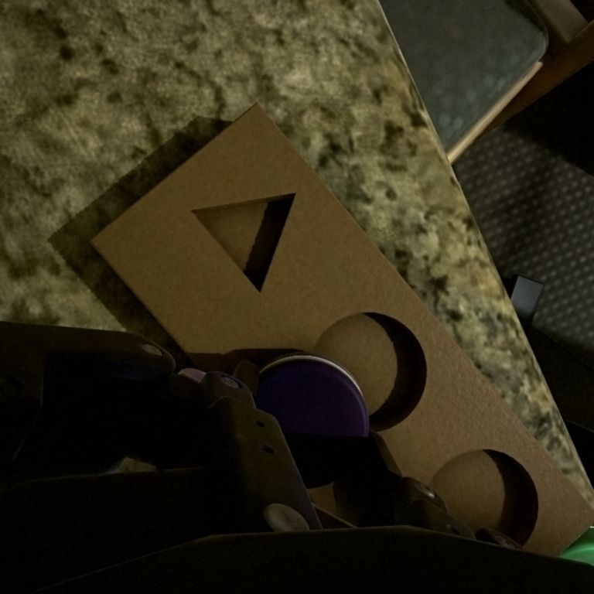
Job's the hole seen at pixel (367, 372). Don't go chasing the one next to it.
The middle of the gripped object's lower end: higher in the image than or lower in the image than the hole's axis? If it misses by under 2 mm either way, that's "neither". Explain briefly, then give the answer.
Leading end at (302, 411), hole at (367, 372)
Gap along the axis ≈ 3.5 mm
Pushed straight in, it lands at (301, 408)
Its miss has a component of 35.2 px toward the bottom of the picture
Scale that way ≈ 2.98 px/mm
Offset = 35.2 / 2.98 = 11.8 mm
Answer: Lower
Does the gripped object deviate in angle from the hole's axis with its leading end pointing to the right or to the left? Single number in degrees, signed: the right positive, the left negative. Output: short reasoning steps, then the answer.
Leading end at (302, 411)
10 mm back along its center line: (302, 422)
If it were straight, that would be at (305, 419)
The difference has a component of 2.5 px to the left
At about 3.26 px/mm, that's 2.5 / 3.26 = 0.8 mm
Its back end leans asin(0.8 / 10) = 5° that way, so its leading end points to the right
Answer: 5
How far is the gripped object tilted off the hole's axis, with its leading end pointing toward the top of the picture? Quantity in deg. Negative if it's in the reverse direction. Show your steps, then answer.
Leading end at (302, 411)
10 mm back along its center line: (302, 422)
If it were straight, that would be at (305, 419)
The difference has a component of 2.9 px toward the bottom of the picture
At about 3.26 px/mm, that's 2.9 / 3.26 = 0.9 mm
Its back end leans asin(0.9 / 10) = 5° that way, so its leading end points toward the top of the picture
Answer: 5
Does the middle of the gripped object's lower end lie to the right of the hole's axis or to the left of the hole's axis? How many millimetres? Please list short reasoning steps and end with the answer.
Leading end at (302, 411), hole at (367, 372)
Gap along the axis ≈ 3.5 mm
Pushed straight in, it lands at (301, 408)
Its miss has a component of 65.6 px to the left
Scale that way ≈ 2.97 px/mm
Offset = 65.6 / 2.97 = 22.1 mm
Answer: 22.1 mm left
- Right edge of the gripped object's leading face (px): (364, 412)
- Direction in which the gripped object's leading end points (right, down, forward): [0.01, -0.10, 0.99]
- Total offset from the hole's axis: 25.1 mm
